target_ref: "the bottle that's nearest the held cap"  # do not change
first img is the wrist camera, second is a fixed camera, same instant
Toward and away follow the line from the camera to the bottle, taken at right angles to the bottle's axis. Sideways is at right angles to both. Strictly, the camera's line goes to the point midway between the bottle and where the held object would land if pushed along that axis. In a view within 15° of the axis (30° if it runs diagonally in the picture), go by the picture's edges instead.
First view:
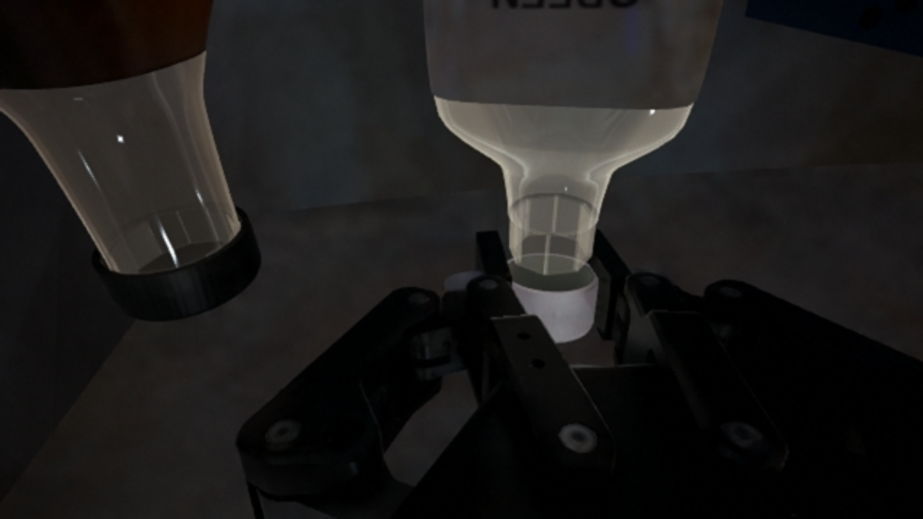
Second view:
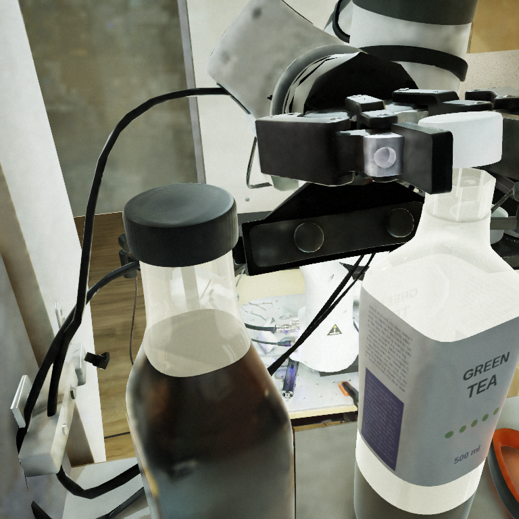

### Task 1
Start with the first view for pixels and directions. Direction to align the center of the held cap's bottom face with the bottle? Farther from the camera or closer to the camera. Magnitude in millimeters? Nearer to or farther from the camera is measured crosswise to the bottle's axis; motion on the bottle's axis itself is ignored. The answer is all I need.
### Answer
2.8 mm farther
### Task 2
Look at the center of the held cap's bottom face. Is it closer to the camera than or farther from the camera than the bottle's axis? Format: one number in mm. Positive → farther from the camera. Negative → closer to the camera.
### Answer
-2.8
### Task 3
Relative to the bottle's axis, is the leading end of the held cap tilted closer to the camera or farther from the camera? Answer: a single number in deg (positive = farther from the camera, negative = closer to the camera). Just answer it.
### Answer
11
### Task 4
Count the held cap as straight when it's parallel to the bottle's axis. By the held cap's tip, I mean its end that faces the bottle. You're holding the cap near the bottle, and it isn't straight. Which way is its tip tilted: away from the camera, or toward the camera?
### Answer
away
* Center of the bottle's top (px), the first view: (549, 251)
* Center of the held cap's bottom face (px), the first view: (548, 271)
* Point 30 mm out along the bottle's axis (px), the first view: (543, 324)
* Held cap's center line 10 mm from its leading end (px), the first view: (546, 300)
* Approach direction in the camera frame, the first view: [-0.03, -0.82, -0.57]
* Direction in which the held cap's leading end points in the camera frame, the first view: [0.00, -0.92, -0.40]
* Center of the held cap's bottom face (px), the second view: (458, 160)
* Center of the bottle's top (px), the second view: (461, 176)
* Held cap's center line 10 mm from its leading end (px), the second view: (458, 134)
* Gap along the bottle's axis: 5.6 mm
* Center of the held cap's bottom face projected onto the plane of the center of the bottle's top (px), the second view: (456, 174)
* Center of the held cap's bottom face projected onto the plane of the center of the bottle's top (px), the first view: (550, 257)
